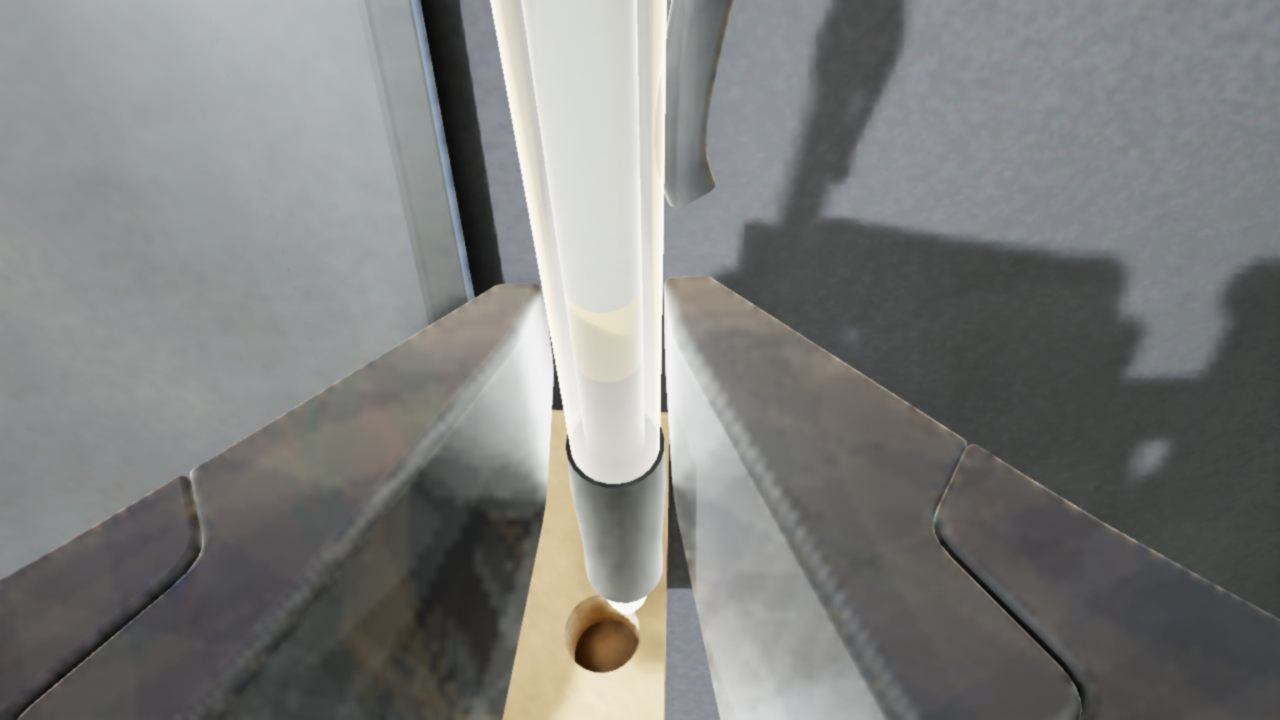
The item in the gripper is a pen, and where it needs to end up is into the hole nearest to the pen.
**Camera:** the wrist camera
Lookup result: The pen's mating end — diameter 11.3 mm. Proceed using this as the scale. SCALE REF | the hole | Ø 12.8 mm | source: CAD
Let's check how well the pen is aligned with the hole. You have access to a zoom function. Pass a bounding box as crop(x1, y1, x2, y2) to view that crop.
crop(570, 480, 800, 710)
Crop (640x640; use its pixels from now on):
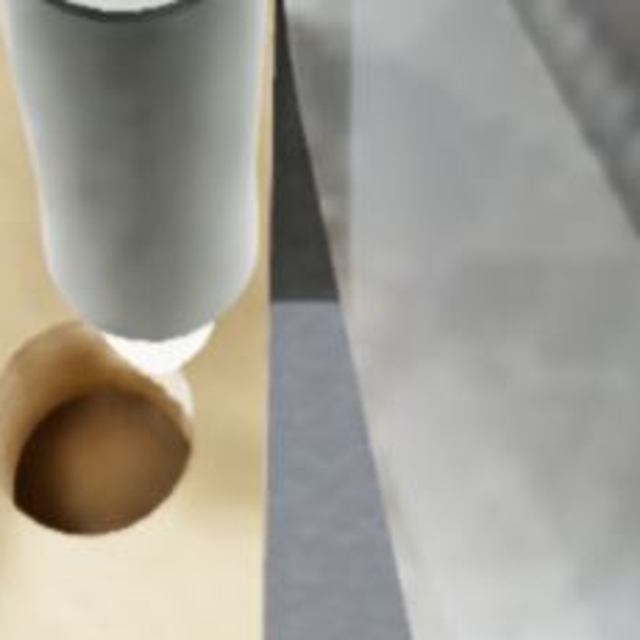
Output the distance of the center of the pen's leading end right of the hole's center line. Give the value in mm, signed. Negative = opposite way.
4.5
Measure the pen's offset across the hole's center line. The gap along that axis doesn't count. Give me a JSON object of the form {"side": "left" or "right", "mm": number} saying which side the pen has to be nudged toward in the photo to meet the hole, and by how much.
{"side": "left", "mm": 4.5}
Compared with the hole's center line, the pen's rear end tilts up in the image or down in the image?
up
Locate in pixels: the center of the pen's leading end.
(159, 343)
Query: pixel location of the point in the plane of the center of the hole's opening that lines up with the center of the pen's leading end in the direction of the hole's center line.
(162, 366)
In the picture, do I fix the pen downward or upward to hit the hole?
Fix it downward in the picture.
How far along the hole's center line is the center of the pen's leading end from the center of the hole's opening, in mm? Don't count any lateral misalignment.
Can't tell exactly when looking along the axis: probably 0 to 15 mm. A look from the side would help.
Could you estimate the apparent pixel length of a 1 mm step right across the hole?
16.3
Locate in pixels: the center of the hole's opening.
(89, 424)
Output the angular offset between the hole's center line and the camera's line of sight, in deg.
12
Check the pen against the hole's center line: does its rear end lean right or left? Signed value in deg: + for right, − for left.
0
